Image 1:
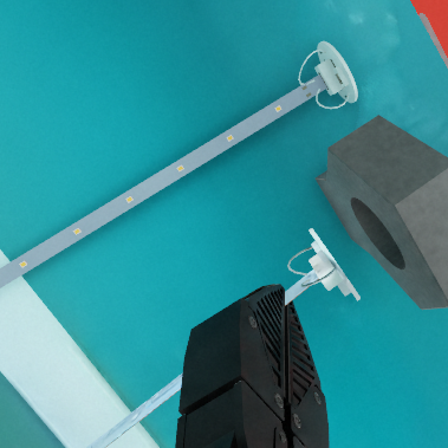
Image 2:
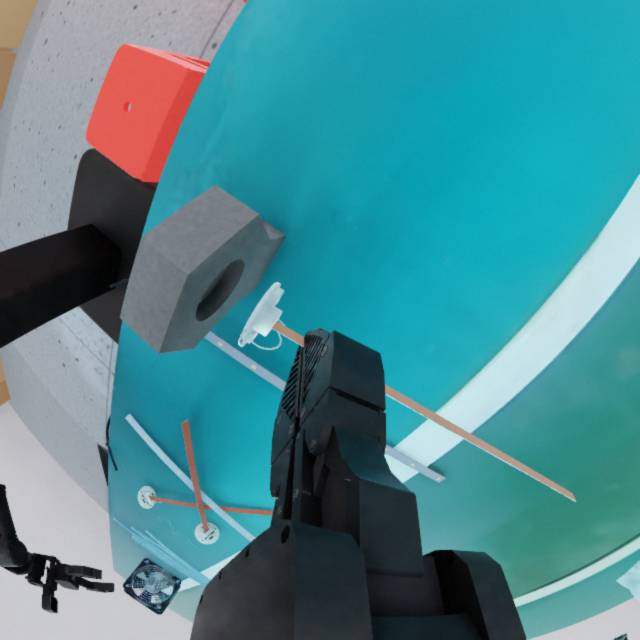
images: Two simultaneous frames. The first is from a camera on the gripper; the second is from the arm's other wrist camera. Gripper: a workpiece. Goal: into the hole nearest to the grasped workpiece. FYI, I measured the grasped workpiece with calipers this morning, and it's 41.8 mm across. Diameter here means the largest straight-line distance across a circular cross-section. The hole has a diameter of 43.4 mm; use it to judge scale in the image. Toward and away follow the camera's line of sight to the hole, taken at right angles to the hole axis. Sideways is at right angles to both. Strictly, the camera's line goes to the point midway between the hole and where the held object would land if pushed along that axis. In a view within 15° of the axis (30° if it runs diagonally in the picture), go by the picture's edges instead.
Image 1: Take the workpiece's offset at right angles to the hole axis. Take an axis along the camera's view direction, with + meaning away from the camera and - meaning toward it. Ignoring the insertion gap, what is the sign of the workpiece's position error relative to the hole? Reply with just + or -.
+

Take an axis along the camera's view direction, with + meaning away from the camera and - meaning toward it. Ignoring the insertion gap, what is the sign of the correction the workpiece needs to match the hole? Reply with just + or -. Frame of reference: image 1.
-

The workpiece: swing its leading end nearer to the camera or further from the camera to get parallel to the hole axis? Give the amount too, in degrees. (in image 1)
further, 6°

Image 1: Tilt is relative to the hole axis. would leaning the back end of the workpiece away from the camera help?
no

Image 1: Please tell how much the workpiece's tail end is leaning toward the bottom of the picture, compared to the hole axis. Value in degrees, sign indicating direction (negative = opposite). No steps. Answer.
+1

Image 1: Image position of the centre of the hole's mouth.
(376, 233)

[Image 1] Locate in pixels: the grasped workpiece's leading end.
(335, 262)

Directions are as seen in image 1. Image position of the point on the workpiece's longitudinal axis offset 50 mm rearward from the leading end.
(254, 321)

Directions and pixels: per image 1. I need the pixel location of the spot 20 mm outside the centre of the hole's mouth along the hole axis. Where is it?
(344, 255)

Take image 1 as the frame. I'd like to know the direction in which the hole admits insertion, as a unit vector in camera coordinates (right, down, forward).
[0.83, -0.53, 0.17]

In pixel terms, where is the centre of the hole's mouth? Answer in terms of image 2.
(220, 290)

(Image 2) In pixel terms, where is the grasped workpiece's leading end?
(257, 313)

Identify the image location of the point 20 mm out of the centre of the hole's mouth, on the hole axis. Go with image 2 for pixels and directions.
(247, 311)

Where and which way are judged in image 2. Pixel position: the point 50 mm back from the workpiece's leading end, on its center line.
(333, 359)

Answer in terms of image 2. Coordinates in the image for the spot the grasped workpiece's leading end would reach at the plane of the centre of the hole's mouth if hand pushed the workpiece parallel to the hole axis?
(224, 287)

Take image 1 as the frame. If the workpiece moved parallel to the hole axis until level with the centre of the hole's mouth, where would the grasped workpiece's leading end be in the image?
(375, 234)
